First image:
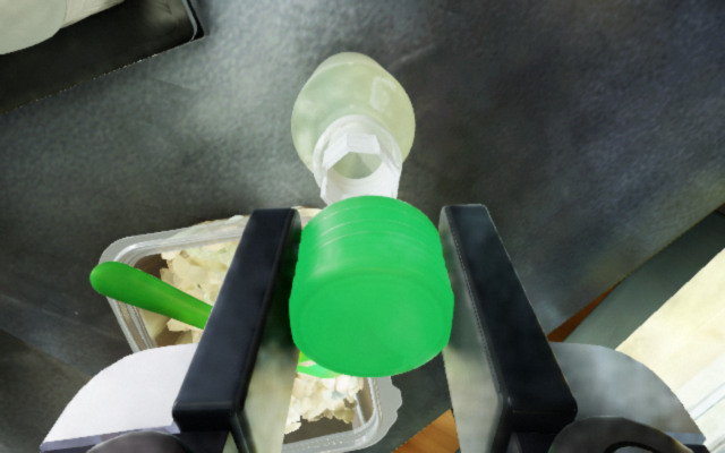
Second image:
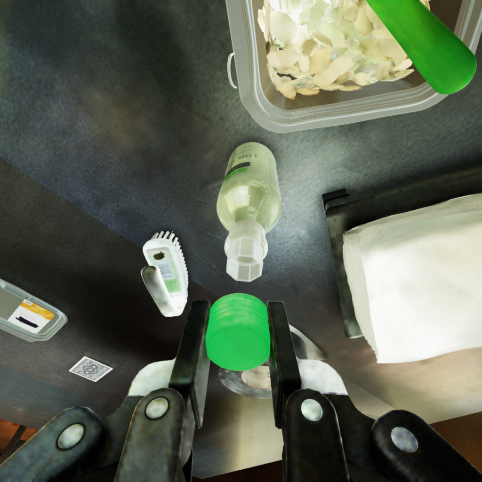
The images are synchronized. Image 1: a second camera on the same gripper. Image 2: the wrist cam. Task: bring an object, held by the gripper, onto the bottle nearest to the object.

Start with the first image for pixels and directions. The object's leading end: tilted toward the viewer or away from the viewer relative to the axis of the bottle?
Toward
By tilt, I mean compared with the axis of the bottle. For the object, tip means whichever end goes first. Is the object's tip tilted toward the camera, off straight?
Yes.
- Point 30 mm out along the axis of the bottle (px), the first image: [365, 240]
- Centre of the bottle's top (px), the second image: [244, 268]
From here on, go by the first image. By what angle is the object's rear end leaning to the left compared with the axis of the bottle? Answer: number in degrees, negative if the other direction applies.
+2.6
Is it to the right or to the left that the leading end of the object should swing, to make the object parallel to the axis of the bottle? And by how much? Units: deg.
2.6° left
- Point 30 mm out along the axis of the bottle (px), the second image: [240, 315]
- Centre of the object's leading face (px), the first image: [368, 251]
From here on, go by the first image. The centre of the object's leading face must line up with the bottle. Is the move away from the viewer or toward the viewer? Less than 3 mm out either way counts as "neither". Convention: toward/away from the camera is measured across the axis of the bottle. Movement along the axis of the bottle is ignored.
neither
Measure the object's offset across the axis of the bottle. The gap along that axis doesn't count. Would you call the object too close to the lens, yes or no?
No
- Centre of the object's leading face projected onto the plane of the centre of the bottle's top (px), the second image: [243, 266]
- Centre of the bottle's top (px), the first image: [359, 185]
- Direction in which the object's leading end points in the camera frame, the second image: [0.03, -0.44, 0.90]
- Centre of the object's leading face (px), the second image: [239, 314]
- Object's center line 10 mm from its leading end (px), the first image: [370, 290]
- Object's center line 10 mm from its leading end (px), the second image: [238, 332]
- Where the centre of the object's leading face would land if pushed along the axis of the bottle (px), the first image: [361, 191]
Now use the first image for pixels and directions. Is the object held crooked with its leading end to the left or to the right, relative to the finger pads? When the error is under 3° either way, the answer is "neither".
neither
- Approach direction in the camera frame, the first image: [-0.04, -0.42, 0.91]
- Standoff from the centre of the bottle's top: 31.2 mm
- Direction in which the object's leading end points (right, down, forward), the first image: [-0.01, -0.57, 0.82]
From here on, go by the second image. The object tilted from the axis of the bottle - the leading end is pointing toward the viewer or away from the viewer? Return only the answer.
Away
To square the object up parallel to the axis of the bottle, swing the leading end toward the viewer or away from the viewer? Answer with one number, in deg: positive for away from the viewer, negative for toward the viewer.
-9.6
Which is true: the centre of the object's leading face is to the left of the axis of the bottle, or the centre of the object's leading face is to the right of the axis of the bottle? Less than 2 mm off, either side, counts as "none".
none
